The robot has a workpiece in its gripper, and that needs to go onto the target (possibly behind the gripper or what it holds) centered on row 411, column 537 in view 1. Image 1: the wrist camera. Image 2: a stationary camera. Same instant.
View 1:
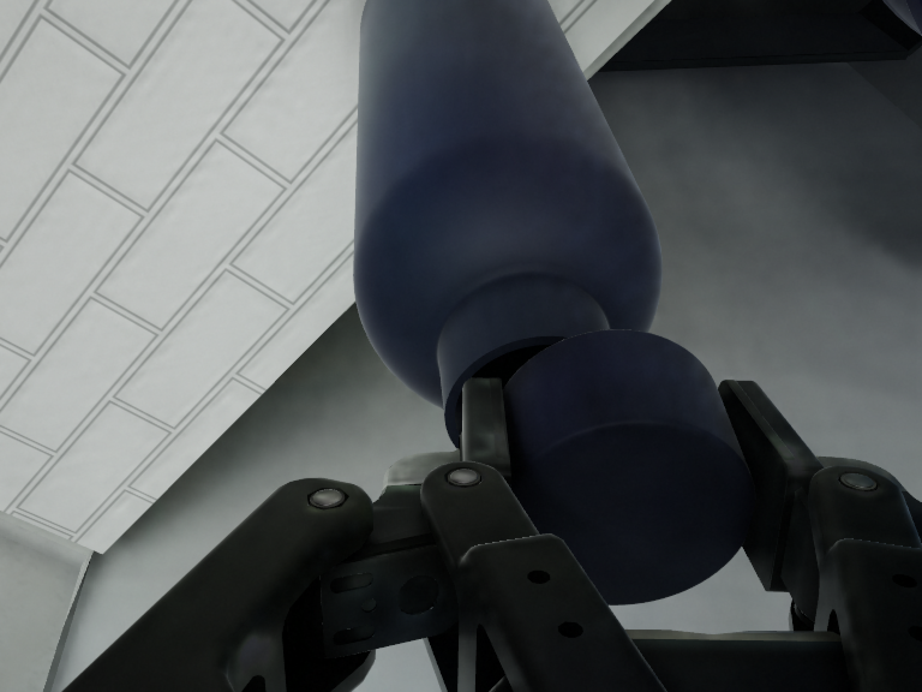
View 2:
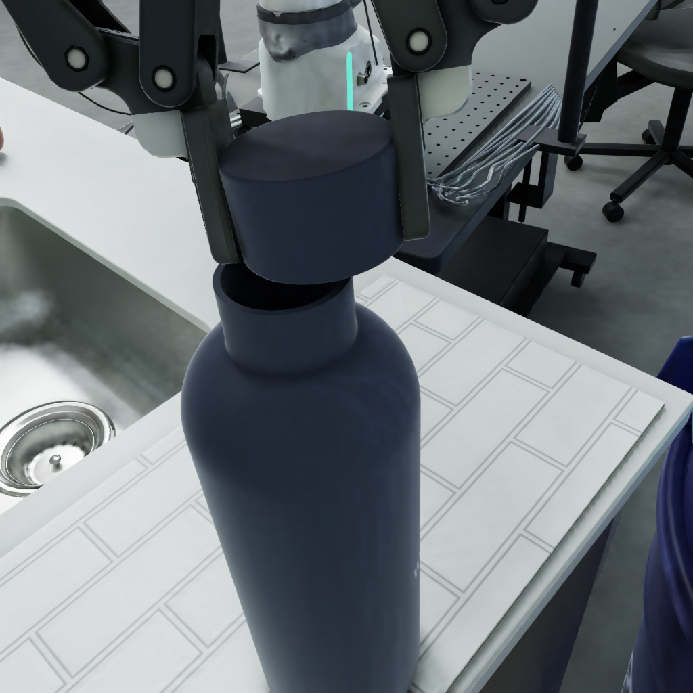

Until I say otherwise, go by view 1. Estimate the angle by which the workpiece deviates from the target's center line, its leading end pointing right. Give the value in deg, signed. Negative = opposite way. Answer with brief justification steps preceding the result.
Leading end at [605, 421]
20 mm back along its center line: [621, 495]
If it were straight, that would be at [629, 501]
The difference has a component of 7.0 px left
At about 5.92 px/mm, that's 7.0 / 5.92 = 1.2 mm
Its rear end leans asin(1.2 / 20) = 3° that way, so its leading end points right
Final answer: 3
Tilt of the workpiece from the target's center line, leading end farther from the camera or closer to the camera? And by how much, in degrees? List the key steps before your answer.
If it were straight, the workpiece would be seen about 45° from end-on
It's seen about 40° from end-on
Its rear end leans 45 - 40 = 5° closer to the camera, so its leading end points farther from the camera
Final answer: Farther, 5°
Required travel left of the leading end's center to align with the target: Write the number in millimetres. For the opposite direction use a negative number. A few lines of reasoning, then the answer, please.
Leading end at [605, 421], target at [537, 411]
Gap along the axis ≈ 7.0 mm
Pushed straight on, it lands at [597, 397]
Its miss has a component of 61.7 px right
Scale that way ≈ 5.15 px/mm
Offset = 61.7 / 5.15 = 12.0 mm
Final answer: 12.0
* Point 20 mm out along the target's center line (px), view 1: [554, 486]
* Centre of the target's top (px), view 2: [282, 271]
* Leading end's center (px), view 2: [324, 240]
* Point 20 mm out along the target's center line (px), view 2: [271, 204]
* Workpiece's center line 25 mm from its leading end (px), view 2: [306, 147]
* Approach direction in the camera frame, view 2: [0.07, 0.75, 0.66]
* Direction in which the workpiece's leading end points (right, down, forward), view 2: [0.15, 0.78, 0.60]
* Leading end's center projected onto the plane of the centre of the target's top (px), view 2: [326, 262]
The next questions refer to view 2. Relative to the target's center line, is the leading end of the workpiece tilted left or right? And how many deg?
Right, 4°
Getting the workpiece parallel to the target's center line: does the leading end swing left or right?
Left
